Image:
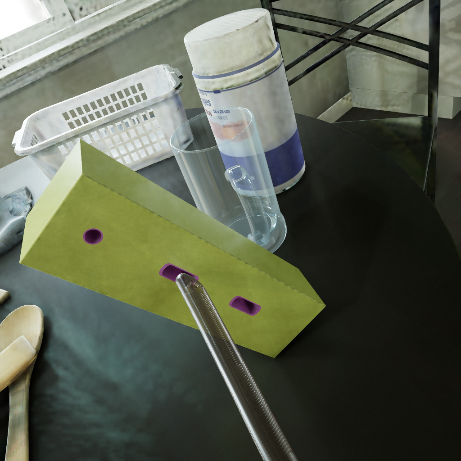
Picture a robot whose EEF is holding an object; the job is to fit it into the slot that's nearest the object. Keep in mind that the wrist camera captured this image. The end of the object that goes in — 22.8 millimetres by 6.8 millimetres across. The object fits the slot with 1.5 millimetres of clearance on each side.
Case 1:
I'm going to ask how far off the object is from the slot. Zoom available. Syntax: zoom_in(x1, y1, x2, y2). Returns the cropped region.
zoom_in(110, 240, 240, 370)
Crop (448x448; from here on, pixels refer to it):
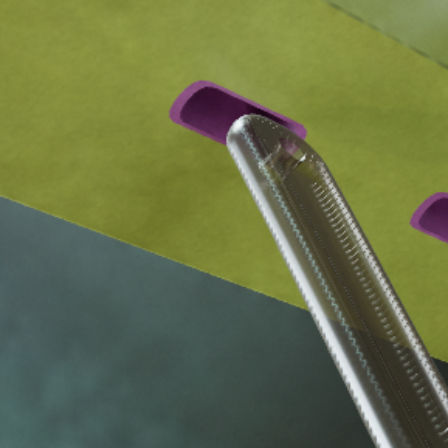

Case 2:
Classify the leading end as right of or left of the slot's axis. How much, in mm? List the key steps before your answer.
Leading end at (264, 129), slot at (239, 123)
Gap along the axis ≈ 4.5 mm
Pushed straight in, it lands at (258, 115)
Its miss has a component of 20.5 px right
Scale that way ≈ 5.09 px/mm
Offset = 20.5 / 5.09 = 4.0 mm
Final answer: Right, 4.0 mm

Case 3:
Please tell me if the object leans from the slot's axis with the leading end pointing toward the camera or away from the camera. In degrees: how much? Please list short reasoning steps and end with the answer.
If it were straight, the object would be seen about 41° from end-on
It's seen about 41° from end-on
Its rear end leans 41 - 41 = 0°
Final answer: 0°

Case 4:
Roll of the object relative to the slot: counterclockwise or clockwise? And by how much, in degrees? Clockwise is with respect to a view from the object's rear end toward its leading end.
Clockwise, 2°

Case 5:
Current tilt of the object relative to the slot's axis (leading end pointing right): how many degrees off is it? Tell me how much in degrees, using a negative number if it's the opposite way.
-4

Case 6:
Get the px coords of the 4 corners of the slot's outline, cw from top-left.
(202, 81), (303, 129), (274, 163), (172, 118)

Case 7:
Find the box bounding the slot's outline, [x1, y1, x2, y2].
[172, 81, 303, 163]

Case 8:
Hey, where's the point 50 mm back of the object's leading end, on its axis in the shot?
(352, 302)

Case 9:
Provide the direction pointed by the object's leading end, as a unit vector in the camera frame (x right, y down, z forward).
[-0.38, -0.49, 0.78]

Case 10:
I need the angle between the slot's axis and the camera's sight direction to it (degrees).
41°

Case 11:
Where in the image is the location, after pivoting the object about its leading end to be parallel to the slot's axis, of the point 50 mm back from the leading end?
(333, 314)
